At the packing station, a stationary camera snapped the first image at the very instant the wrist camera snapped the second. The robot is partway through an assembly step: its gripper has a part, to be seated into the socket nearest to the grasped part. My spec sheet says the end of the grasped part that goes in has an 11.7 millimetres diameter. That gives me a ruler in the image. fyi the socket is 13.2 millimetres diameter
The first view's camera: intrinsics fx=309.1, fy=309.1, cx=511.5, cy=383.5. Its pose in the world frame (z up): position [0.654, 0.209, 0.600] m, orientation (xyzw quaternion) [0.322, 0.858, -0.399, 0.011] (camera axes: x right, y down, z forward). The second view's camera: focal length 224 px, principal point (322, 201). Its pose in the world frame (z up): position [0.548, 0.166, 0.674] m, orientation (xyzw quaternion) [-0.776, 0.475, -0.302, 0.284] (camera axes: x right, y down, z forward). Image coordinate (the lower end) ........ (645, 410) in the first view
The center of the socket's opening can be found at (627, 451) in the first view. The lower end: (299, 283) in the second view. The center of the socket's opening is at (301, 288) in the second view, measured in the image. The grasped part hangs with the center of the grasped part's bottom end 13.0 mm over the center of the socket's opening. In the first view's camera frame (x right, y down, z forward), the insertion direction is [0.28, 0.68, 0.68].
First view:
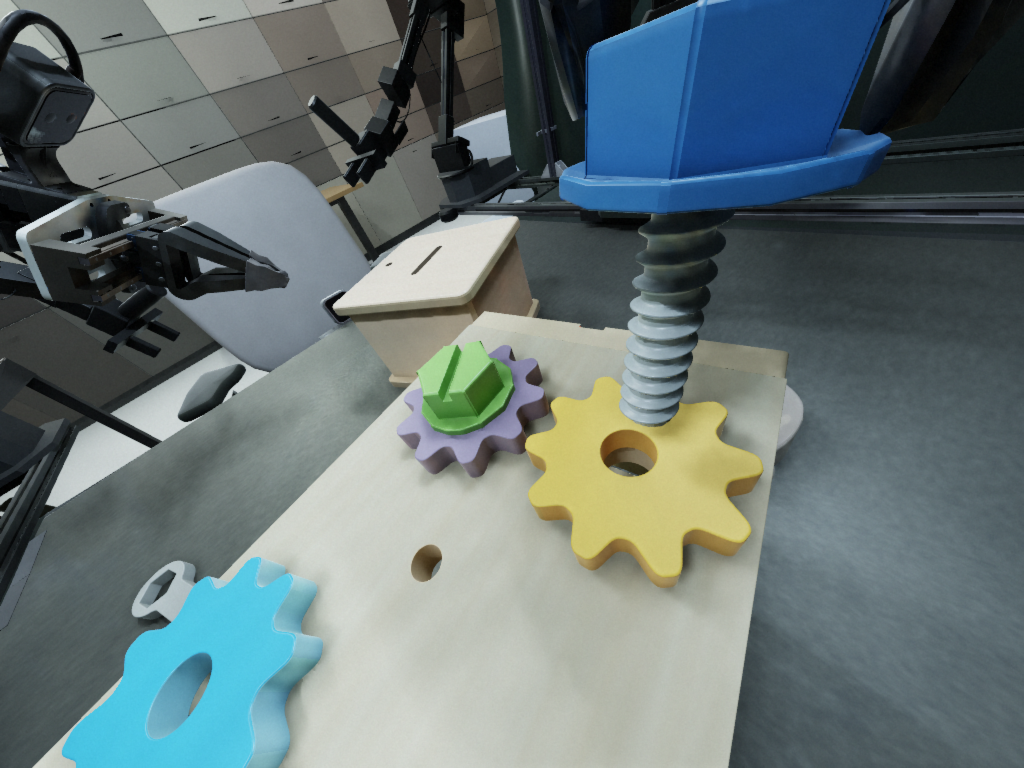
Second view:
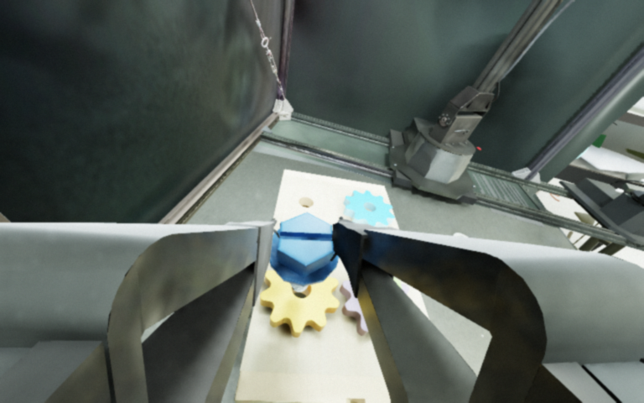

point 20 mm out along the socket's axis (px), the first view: (625, 400)
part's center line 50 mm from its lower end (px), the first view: (700, 116)
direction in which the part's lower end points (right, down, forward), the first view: [0.14, 0.76, 0.64]
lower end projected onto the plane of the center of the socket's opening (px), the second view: (297, 293)
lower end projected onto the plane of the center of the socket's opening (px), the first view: (644, 443)
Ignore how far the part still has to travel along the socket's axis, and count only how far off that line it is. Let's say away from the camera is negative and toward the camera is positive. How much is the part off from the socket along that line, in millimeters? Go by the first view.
-2.7 mm
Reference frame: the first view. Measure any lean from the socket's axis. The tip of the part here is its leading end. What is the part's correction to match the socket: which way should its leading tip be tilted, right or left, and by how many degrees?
Right, 6 degrees
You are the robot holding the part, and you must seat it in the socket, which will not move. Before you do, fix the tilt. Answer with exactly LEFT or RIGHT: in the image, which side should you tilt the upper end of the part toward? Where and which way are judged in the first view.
LEFT
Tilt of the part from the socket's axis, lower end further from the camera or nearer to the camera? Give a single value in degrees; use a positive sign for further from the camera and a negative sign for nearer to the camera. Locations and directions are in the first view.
-7
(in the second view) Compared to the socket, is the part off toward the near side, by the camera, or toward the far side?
Toward the near side, 4.3 mm.
